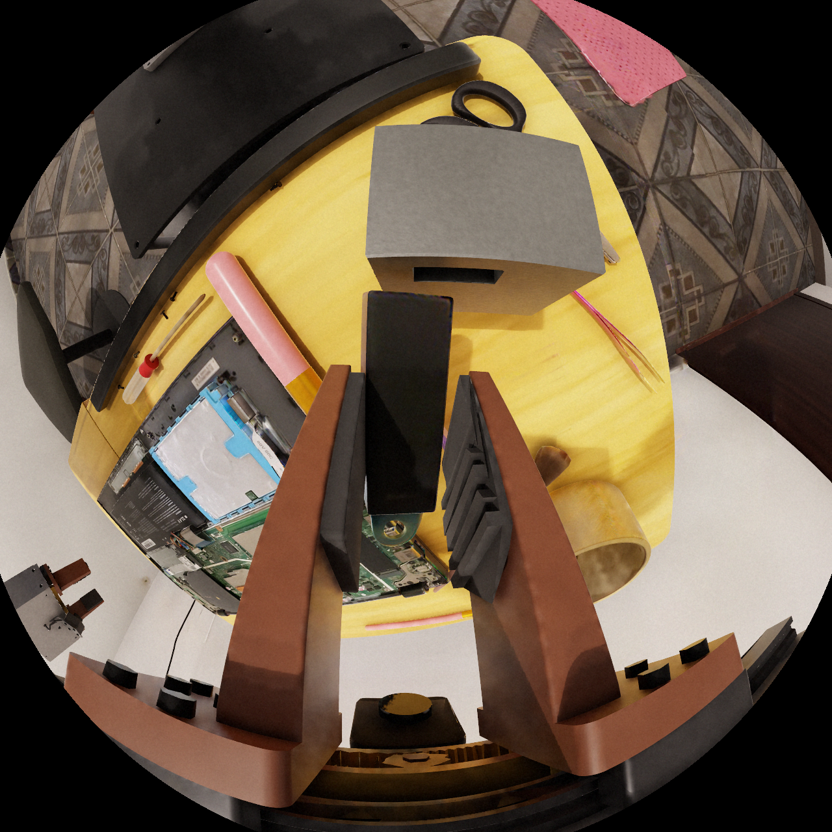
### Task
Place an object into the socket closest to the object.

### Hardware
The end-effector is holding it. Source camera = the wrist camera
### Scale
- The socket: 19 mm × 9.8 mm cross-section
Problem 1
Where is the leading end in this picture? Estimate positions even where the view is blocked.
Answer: (407, 292)
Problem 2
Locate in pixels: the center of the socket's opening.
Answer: (456, 275)
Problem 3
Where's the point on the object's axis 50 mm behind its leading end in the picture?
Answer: (396, 493)
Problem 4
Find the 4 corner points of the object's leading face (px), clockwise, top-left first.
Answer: (362, 291), (368, 289), (455, 296), (439, 296)
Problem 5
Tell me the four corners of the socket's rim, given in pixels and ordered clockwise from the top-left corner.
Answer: (412, 267), (504, 270), (494, 284), (413, 281)
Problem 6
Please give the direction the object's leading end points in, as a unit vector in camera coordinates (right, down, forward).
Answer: [0.07, -0.93, -0.35]
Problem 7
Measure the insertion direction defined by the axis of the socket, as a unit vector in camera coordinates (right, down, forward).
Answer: [0.00, -0.99, -0.12]
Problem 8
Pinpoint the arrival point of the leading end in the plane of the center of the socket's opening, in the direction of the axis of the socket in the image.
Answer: (407, 274)
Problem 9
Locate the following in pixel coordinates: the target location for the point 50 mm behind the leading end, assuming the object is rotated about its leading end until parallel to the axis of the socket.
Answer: (407, 518)
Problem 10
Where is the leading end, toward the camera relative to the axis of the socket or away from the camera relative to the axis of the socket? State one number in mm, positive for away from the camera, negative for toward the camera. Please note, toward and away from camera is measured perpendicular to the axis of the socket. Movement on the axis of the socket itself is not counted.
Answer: -1
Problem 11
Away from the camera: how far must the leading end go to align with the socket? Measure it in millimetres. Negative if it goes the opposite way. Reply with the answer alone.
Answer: 1
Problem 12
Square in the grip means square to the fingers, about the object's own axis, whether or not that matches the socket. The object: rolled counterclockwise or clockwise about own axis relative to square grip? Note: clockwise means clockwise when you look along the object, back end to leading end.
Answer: Clockwise
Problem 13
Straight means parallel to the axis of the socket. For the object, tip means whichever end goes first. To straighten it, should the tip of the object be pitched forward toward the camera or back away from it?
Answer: The tip should be pitched back away from the camera.
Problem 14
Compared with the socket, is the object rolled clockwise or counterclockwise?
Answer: Clockwise
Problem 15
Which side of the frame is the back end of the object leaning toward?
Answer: Left
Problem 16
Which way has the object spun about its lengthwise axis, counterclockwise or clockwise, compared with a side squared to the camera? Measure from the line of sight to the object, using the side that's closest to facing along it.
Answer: Clockwise
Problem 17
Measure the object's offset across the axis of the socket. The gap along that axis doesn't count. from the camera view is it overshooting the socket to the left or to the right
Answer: to the left
